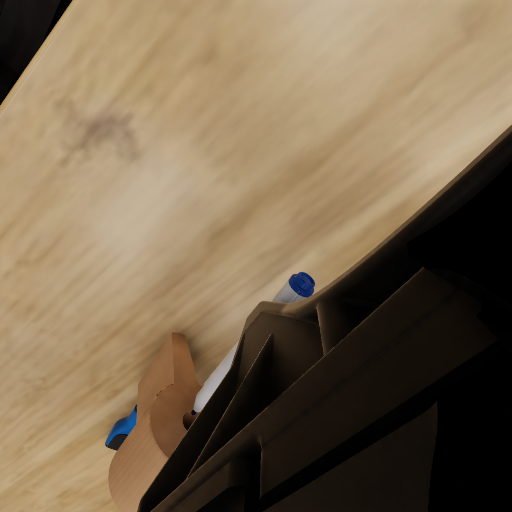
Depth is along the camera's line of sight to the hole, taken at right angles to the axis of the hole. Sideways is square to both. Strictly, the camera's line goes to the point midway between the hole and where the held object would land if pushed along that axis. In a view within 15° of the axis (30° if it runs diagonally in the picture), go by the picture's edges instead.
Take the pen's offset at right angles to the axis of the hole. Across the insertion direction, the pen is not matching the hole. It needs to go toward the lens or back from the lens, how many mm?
Toward the lens, 2.6 mm.
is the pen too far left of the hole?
yes
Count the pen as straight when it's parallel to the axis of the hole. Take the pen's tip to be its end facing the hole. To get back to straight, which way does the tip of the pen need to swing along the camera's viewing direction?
Toward the camera
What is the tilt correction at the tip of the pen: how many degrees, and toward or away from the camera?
3.7° toward the camera
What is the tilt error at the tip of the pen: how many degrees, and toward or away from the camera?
3.7° away from the camera
